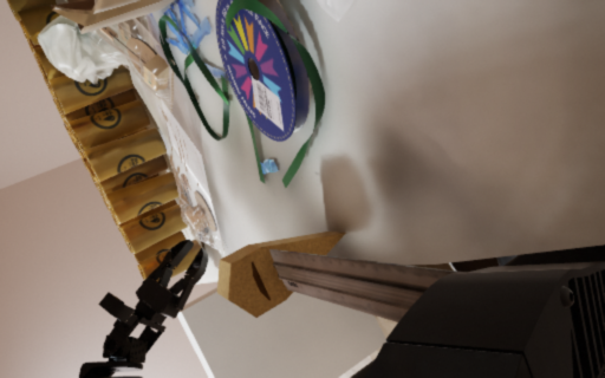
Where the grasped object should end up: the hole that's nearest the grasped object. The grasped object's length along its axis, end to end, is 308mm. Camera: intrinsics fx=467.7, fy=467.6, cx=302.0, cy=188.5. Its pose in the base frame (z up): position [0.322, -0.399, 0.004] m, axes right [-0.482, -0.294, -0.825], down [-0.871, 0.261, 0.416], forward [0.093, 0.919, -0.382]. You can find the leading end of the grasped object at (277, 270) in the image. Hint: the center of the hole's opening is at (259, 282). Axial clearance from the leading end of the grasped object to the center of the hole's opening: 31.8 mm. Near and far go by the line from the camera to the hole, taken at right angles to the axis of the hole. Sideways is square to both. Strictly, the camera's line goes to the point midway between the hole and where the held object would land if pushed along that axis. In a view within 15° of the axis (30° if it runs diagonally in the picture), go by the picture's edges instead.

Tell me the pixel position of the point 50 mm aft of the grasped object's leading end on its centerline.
(310, 277)

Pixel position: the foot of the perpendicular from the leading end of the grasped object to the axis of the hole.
(273, 288)

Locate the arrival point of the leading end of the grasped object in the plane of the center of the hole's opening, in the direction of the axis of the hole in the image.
(263, 266)

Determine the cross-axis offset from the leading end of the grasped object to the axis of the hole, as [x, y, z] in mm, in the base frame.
[-9.3, 2.2, 8.0]

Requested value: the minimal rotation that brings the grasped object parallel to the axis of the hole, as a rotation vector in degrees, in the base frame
[-3, 1, 1]

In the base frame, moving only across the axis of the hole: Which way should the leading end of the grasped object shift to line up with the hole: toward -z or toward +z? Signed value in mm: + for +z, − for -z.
8

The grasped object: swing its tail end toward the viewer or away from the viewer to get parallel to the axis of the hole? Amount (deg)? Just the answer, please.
Toward, 3°

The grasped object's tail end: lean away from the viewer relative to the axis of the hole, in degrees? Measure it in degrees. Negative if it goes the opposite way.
3

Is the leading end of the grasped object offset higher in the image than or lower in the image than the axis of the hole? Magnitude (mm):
Higher, 12 mm

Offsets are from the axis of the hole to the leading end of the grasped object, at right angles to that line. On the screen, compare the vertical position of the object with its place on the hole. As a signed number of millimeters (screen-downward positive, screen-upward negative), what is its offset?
-12 mm

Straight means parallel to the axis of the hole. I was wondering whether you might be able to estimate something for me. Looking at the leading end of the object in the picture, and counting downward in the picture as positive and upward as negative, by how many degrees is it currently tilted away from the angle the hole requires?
+2°

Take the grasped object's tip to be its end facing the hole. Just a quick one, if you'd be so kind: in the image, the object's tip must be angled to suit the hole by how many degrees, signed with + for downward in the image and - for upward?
-2°

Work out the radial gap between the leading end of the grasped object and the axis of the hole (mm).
13 mm
